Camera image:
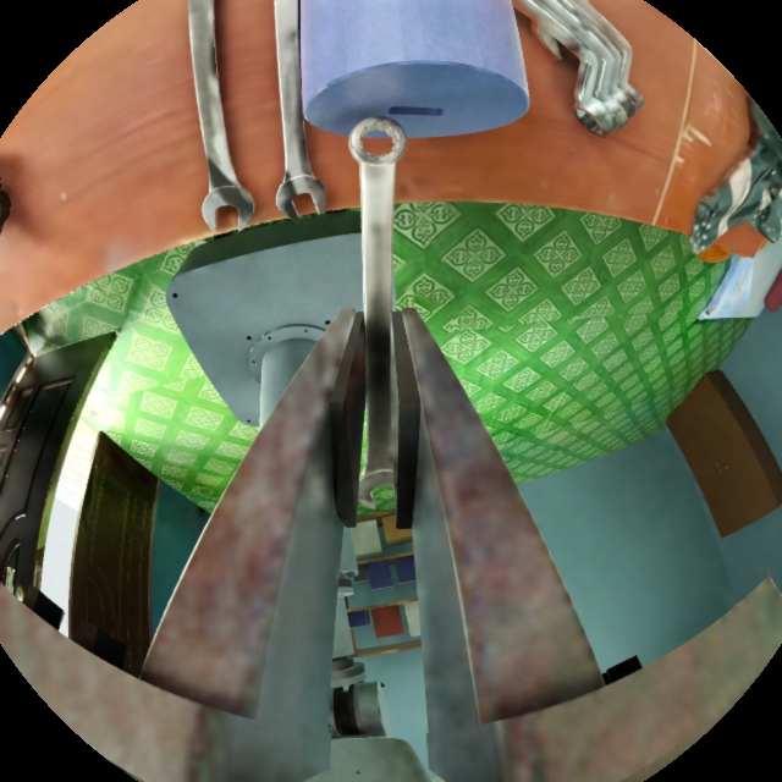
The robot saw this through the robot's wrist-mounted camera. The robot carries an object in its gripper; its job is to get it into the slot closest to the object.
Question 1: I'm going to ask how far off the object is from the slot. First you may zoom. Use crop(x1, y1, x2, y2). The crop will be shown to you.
crop(240, 60, 490, 310)
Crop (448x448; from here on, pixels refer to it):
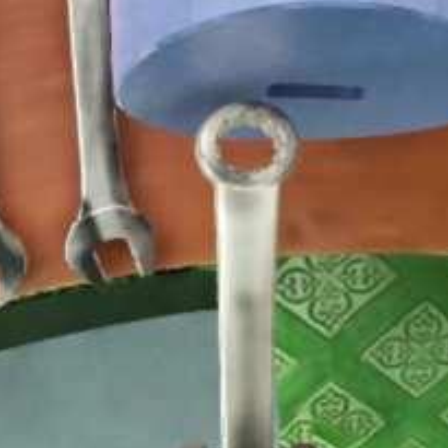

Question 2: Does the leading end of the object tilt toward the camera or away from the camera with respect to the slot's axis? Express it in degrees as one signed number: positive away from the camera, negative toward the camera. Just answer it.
+1

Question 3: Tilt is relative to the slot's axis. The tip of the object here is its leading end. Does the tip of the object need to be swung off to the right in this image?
No.

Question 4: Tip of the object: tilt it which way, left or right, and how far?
4° to the left

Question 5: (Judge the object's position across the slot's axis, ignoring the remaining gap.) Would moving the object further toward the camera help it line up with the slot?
No

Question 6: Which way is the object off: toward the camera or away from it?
Toward the camera, 4.2 mm.

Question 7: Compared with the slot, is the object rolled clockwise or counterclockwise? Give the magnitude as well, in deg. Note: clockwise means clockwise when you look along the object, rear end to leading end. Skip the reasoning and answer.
1° counterclockwise

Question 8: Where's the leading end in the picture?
(247,103)

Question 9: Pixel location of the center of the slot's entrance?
(317,91)

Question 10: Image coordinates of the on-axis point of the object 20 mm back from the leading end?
(247,224)

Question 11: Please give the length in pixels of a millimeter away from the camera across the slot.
2.1

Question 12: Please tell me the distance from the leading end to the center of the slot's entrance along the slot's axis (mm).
3.0

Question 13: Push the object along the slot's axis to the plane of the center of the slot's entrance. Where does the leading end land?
(246,86)

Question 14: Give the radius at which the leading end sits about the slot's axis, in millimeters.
11.3
